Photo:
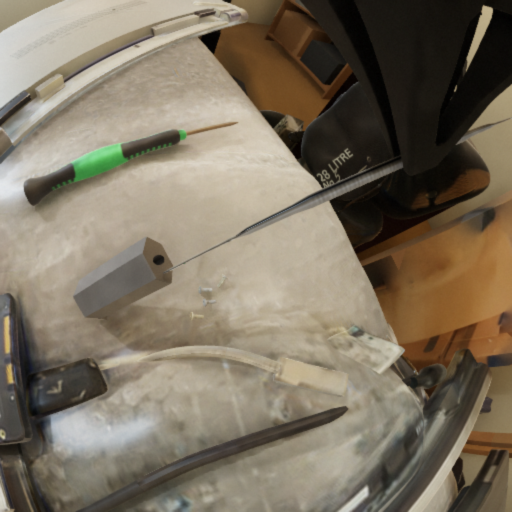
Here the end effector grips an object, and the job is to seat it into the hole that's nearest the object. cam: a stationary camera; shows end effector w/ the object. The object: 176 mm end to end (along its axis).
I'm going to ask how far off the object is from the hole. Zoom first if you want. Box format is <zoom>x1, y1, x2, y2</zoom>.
<zoom>140, 210, 240, 310</zoom>
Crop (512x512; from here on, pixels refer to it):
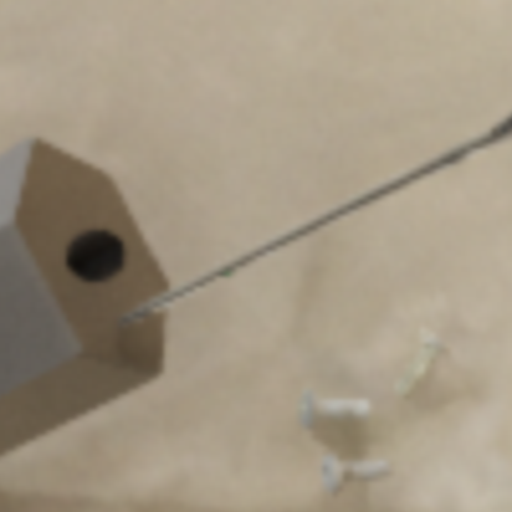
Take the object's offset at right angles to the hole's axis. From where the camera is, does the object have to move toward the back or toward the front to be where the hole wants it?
back
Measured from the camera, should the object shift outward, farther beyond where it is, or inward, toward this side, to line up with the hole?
Outward
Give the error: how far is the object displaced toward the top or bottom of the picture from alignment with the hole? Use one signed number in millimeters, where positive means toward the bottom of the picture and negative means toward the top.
+4.8 mm
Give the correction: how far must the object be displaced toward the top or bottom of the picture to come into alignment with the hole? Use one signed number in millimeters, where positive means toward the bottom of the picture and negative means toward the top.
-4.8 mm
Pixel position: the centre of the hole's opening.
(97, 255)
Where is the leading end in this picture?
(123, 321)
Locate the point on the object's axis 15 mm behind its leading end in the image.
(307, 227)
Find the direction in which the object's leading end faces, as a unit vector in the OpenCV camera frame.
[-0.90, 0.42, 0.14]
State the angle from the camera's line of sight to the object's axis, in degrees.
62 degrees
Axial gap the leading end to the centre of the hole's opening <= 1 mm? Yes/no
Yes
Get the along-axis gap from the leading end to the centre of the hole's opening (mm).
0.5 mm
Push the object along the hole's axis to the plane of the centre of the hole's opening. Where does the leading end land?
(117, 324)
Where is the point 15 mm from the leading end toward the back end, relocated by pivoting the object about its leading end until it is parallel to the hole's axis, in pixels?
(307, 225)
